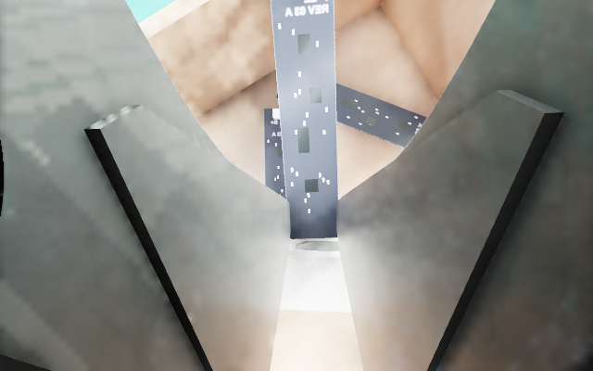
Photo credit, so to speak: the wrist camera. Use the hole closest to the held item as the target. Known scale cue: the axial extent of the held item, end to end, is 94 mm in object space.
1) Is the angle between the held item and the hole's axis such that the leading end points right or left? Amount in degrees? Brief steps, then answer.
Leading end at [314, 238]
50 mm back along its center line: [307, 108]
If it were straight, that would be at [318, 108]
The difference has a component of 10.4 px left
At about 2.91 px/mm, that's 10.4 / 2.91 = 3.6 mm
Its rear end leans asin(3.6 / 50) = 4° that way, so its leading end points right
Final answer: right, 4°
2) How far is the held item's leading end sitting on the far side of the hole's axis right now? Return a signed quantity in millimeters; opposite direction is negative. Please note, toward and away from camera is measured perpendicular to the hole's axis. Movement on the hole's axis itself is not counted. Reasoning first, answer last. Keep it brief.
Leading end at [314, 238], hole at [332, 246]
Gap along the axis ≈ 2.7 mm
Pushed straight in, it lands at [314, 243]
Its miss has a component of 1.3 px away from the camera
Scale that way ≈ 1.32 px/mm
Offset = 1.3 / 1.32 = 1.0 mm
Final answer: +1.0
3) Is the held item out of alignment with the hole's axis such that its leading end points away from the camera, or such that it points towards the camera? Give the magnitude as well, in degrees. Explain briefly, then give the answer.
If it were straight, the held item would be seen about 60° from end-on
It's seen about 63° from end-on
Its rear end leans 63 - 60 = 3° away from the camera, so its leading end points towards the camera
Final answer: towards, 3°
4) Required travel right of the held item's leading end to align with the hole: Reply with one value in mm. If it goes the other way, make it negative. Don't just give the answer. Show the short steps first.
Leading end at [314, 238], hole at [332, 246]
Gap along the axis ≈ 2.7 mm
Pushed straight in, it lands at [314, 243]
Its miss has a component of 18.3 px left
Scale that way ≈ 2.52 px/mm
Offset = 18.3 / 2.52 = 7.3 mm
Final answer: +7.3
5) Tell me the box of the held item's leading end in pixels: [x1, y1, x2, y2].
[289, 236, 339, 239]
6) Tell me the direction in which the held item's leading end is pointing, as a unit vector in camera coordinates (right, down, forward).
[0.06, 0.96, 0.29]
